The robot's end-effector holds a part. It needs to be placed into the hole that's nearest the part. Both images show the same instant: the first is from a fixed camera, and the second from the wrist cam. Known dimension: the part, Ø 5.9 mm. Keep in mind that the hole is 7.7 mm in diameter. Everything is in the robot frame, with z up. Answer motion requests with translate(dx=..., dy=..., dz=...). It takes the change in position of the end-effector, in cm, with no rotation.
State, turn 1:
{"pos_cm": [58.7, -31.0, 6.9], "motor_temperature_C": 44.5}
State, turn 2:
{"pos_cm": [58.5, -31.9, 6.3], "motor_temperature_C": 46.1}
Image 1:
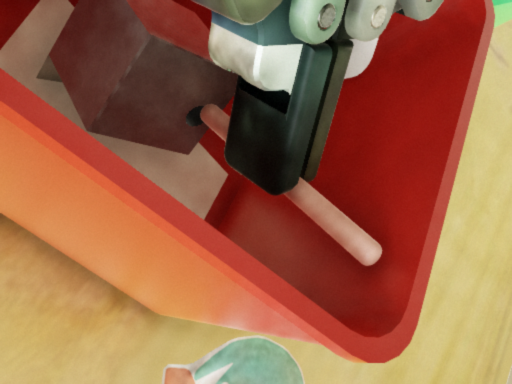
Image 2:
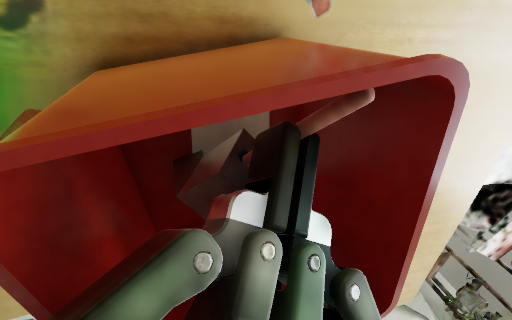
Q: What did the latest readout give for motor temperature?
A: 46.1 C
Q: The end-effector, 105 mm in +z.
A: translate(dx=0.0, dy=0.0, dz=10.5)
